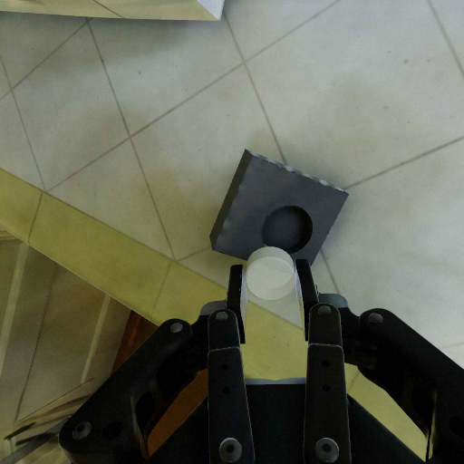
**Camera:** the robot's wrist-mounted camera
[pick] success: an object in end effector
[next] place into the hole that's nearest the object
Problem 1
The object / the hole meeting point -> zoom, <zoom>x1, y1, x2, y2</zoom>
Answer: <zoom>150, 140, 350, 340</zoom>
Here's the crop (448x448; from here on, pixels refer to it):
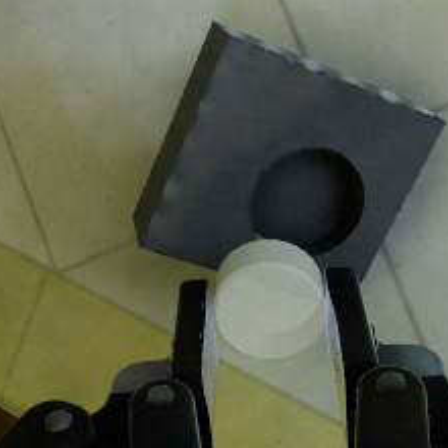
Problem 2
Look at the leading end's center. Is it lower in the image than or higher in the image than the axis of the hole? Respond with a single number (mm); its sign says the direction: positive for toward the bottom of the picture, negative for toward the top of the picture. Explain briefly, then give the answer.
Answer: Leading end at x=268, y=287, hole at x=307, y=204
Gap along the axis ≈ 6.1 mm
Pushed straight in, it lands at x=262, y=276
Its miss has a component of 69.8 px toward the bottom of the picture
Scale that way ≈ 3.57 px/mm
Offset = 69.8 / 3.57 = 19.6 mm
Answer: 19.6
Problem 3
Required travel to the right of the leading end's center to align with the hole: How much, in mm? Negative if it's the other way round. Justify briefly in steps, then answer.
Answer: Leading end at x=268, y=287, hole at x=307, y=204
Gap along the axis ≈ 6.1 mm
Pushed straight in, it lands at x=262, y=276
Its miss has a component of 40.6 px to the left
Scale that way ≈ 3.84 px/mm
Offset = 40.6 / 3.84 = 10.6 mm
Answer: 10.6
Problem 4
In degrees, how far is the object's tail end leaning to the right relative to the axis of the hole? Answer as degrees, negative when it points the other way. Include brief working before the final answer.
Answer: Leading end at x=268, y=287
10 mm back along its center line: x=268, y=308
If it were straight, that would be at x=278, y=307
The difference has a component of 9.5 px to the left
At about 4.09 px/mm, that's 9.5 / 4.09 = 2.3 mm
Its tail end leans asin(2.3 / 10) = 13° that way, so its leading end points to the right
Answer: -13
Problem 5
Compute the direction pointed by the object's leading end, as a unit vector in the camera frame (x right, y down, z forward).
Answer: [0.09, -0.39, 0.92]
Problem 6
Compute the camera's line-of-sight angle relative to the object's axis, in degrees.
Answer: 29 deg
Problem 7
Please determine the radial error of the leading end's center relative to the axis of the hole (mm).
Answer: 22.2 mm
